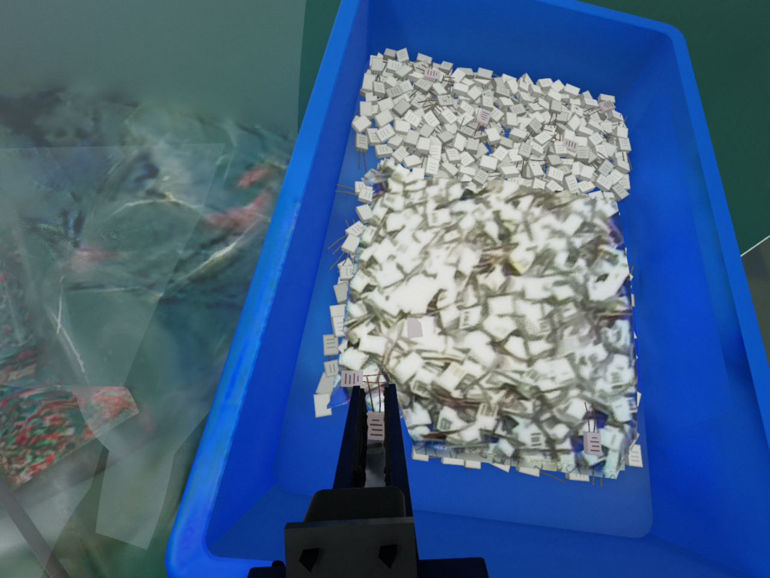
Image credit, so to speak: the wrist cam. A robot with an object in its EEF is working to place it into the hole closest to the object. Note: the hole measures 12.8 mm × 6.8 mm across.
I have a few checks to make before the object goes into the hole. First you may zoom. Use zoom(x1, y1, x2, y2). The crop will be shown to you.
zoom(330, 360, 440, 470)
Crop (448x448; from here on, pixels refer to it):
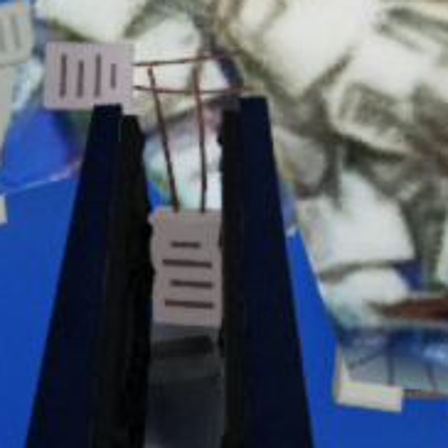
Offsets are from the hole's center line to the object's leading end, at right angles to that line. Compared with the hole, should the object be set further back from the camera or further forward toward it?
Further forward
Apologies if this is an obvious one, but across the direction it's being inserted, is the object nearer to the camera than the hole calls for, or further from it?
further
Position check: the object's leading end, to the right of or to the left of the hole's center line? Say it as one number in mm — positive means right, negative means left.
4
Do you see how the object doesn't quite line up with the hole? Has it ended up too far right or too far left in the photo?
It's ended up too far right.
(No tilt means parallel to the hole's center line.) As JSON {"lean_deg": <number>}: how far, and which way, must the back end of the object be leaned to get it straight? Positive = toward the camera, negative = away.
{"lean_deg": -10.0}
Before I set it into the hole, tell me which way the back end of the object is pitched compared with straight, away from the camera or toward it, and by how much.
Toward the camera by 10.0°
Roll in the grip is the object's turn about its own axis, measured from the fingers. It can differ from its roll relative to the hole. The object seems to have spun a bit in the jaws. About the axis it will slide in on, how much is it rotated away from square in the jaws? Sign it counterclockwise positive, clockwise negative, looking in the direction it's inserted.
-13.0°
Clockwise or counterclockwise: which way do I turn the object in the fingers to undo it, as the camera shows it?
counterclockwise
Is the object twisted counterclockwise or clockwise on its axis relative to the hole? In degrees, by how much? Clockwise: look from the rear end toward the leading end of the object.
23.1 deg clockwise
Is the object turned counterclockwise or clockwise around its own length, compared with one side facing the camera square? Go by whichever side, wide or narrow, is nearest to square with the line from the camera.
clockwise
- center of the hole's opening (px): (165, 349)
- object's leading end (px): (195, 318)
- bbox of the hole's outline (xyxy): [115, 334, 216, 364]
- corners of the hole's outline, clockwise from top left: (115, 346), (209, 334), (216, 352), (119, 364)
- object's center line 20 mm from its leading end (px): (186, 173)
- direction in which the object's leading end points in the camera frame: [0.06, 1.00, 0.07]
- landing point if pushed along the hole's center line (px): (196, 342)
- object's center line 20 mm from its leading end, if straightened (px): (185, 165)
